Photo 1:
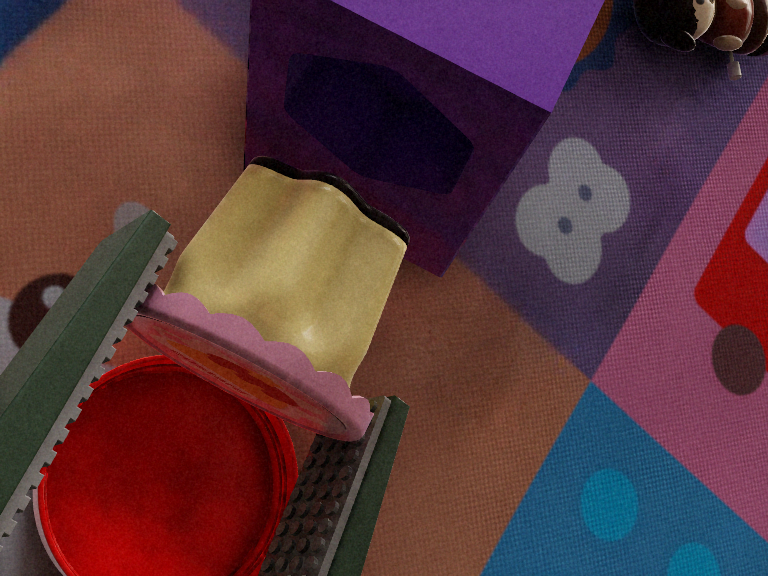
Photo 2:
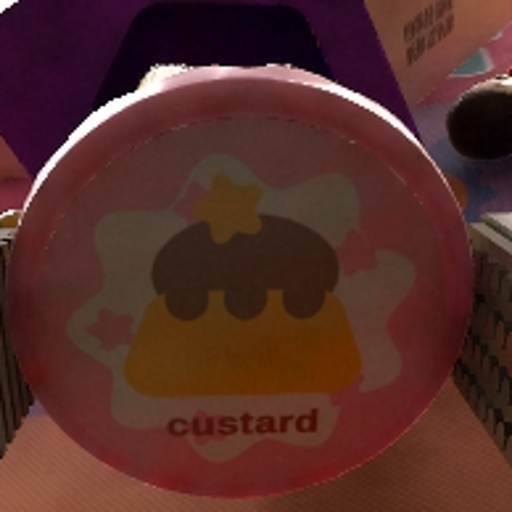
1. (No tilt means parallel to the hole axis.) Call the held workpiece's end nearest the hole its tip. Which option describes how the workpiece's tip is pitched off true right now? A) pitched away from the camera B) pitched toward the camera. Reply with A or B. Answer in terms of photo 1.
B
